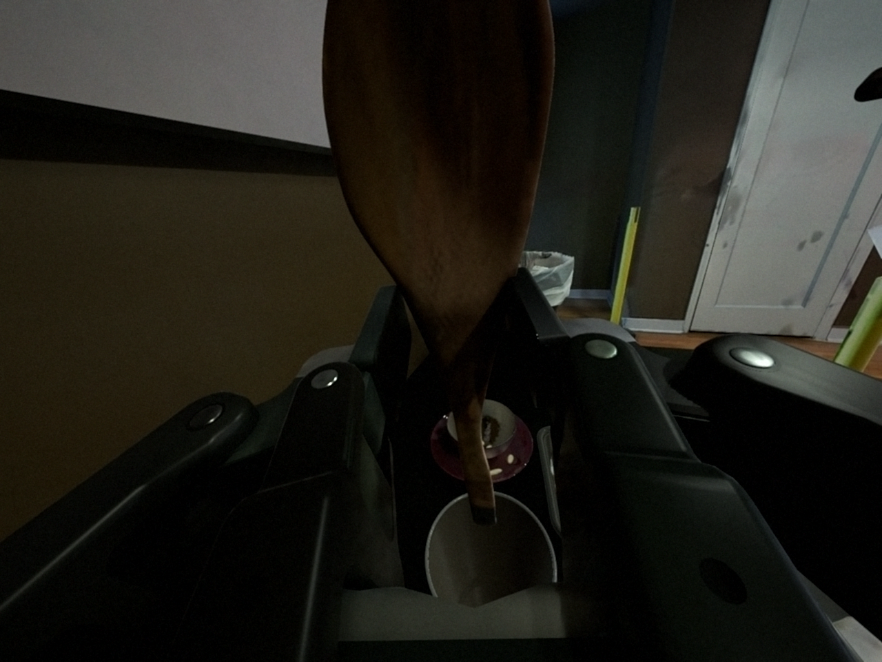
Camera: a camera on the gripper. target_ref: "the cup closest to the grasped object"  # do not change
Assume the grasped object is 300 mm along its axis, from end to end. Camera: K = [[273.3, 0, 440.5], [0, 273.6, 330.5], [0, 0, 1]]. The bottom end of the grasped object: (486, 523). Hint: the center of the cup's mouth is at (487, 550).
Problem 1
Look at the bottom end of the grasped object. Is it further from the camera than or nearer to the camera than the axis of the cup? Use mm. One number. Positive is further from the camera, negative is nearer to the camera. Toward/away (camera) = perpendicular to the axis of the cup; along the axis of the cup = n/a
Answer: 19.1

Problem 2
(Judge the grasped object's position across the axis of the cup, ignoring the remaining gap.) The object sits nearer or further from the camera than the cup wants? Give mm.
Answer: Further, 19.1 mm.

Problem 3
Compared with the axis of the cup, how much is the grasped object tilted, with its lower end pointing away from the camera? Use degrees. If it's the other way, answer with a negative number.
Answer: 16

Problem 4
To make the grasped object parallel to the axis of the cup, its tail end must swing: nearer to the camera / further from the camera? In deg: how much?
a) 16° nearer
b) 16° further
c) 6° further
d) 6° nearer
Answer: b

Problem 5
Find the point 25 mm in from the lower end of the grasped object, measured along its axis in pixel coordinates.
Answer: (485, 513)

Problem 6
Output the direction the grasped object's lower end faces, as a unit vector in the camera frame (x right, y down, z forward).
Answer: [0.14, 0.76, 0.63]

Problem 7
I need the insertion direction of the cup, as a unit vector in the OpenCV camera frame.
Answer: [0.12, 0.91, 0.40]

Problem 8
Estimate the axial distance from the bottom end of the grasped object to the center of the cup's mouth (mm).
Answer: 0.8

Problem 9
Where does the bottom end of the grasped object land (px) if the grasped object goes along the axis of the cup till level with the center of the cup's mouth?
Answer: (486, 523)

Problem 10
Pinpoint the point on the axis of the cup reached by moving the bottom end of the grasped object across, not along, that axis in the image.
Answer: (487, 549)
